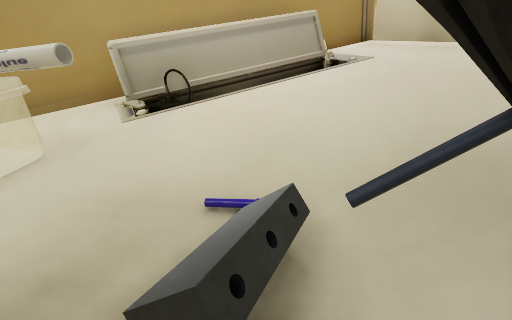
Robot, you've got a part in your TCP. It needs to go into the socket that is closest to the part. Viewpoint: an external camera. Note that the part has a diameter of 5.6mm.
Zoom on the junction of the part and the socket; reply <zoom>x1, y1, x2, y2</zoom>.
<zoom>210, 90, 440, 320</zoom>
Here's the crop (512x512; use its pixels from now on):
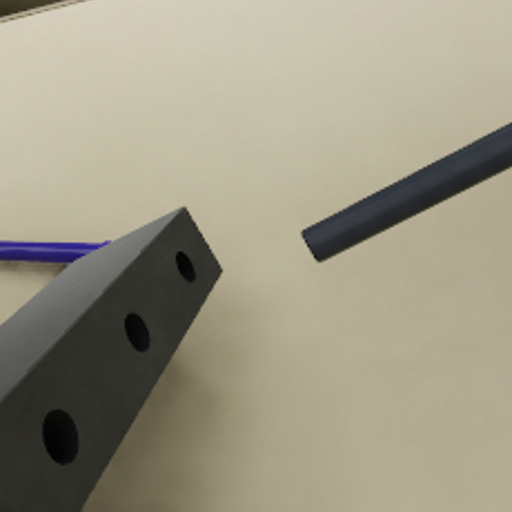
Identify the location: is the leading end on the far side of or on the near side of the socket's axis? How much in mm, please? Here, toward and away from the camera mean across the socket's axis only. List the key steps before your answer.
Leading end at (309, 247), socket at (137, 332)
Gap along the axis ≈ 32.6 mm
Pushed straight in, it lands at (142, 317)
Its miss has a component of 9.8 px to the far side
Scale that way ≈ 3.01 px/mm
Offset = 9.8 / 3.01 = 3.3 mm
Answer: far side, 3.3 mm
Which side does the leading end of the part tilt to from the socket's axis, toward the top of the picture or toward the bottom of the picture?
down
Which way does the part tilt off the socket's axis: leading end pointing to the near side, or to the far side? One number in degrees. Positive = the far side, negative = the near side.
-14
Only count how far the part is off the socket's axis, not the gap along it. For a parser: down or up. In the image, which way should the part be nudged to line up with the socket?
down
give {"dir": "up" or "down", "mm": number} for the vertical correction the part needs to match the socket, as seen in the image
{"dir": "down", "mm": 2.1}
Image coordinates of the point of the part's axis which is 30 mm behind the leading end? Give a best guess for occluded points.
(500, 150)
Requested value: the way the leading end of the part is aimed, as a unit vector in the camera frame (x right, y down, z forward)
[-0.83, 0.50, 0.24]
